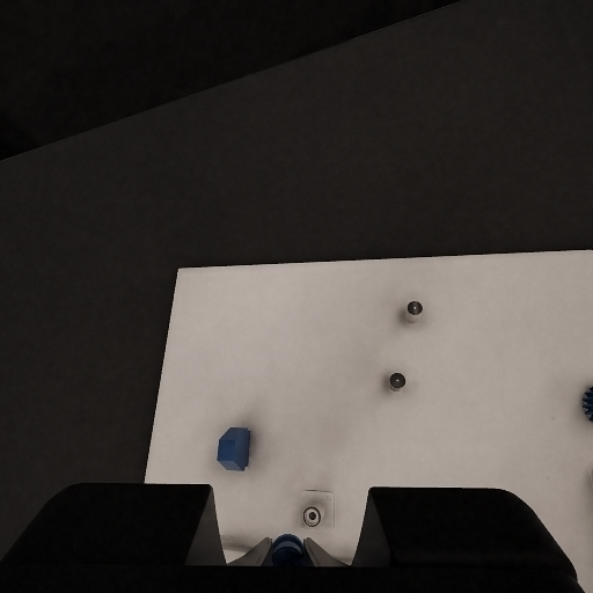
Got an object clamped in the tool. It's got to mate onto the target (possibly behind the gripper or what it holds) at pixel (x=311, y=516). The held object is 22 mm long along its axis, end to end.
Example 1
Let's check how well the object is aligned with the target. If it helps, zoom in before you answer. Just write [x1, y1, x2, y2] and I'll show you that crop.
[240, 470, 360, 590]
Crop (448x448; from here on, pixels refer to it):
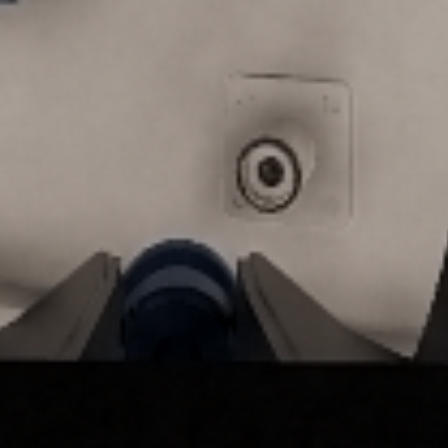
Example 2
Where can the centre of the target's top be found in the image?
[268, 175]
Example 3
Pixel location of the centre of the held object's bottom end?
[178, 316]
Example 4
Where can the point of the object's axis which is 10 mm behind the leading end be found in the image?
[177, 349]
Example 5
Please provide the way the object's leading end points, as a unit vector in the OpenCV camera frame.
[-0.01, 0.34, 0.94]
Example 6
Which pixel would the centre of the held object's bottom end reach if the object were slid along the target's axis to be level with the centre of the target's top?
[232, 241]
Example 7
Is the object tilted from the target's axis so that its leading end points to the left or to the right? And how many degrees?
12° left
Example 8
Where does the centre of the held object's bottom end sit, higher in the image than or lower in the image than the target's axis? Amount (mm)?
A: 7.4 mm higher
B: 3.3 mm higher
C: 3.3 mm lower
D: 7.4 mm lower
D
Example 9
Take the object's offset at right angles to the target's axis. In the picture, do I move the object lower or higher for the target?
Move it higher in the picture.
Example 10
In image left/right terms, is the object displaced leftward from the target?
Yes
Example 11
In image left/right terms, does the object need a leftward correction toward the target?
No
